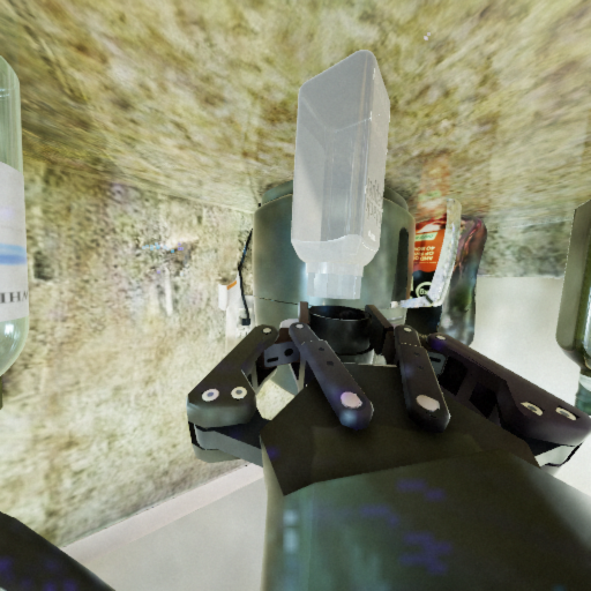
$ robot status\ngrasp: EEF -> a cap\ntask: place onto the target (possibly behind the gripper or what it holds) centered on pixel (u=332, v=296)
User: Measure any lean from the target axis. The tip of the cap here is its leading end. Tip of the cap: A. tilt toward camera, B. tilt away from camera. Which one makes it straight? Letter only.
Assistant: B

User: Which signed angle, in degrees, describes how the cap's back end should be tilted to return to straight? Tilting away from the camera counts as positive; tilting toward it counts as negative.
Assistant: -5°

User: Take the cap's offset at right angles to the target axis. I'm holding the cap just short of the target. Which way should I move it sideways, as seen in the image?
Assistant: Left.

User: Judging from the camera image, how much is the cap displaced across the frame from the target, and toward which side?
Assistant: 5 mm toward the right
